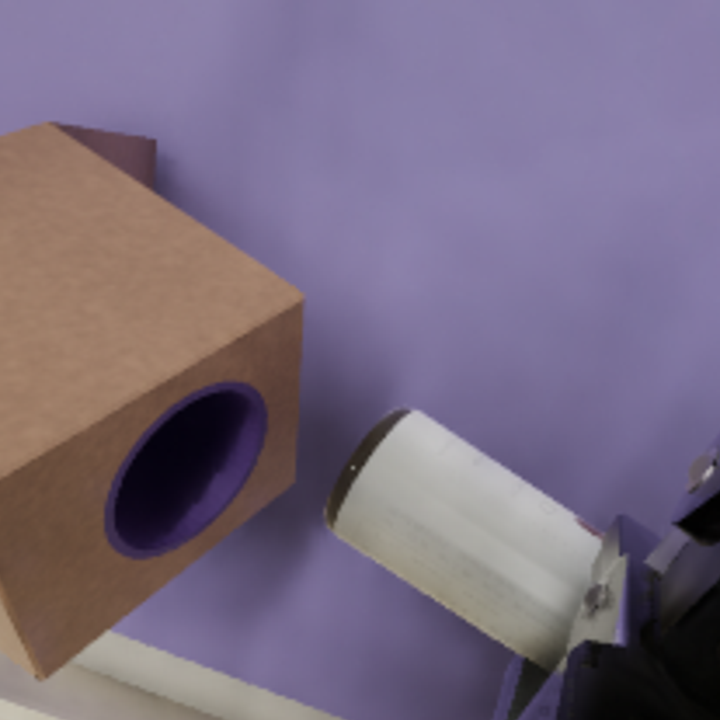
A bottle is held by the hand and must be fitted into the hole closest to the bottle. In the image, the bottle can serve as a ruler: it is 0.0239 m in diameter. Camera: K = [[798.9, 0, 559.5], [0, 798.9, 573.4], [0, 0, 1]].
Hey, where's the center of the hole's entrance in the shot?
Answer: [192, 472]
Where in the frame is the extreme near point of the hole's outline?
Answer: [142, 446]
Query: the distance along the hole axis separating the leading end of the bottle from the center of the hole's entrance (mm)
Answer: 15.7
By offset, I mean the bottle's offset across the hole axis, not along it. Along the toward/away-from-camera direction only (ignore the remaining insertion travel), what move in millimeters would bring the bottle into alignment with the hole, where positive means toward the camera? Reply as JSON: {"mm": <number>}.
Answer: {"mm": 11.3}
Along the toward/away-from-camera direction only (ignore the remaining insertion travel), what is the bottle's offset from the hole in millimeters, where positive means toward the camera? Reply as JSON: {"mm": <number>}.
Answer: {"mm": -11.3}
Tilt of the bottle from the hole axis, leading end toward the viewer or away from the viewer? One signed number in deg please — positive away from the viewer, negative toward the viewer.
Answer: -8
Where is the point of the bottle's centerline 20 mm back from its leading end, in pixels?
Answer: [468, 532]
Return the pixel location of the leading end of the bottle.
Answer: [363, 463]
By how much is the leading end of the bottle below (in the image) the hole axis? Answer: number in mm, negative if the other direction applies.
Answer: -15.9
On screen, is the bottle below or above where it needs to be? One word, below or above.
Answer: above
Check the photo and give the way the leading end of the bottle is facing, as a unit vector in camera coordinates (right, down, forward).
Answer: [-0.83, -0.55, -0.06]
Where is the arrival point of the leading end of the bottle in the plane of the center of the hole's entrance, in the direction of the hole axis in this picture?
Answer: [285, 410]
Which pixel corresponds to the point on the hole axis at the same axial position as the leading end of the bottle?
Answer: [278, 532]
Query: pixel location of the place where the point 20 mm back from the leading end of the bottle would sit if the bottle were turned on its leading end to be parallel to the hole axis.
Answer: [464, 533]
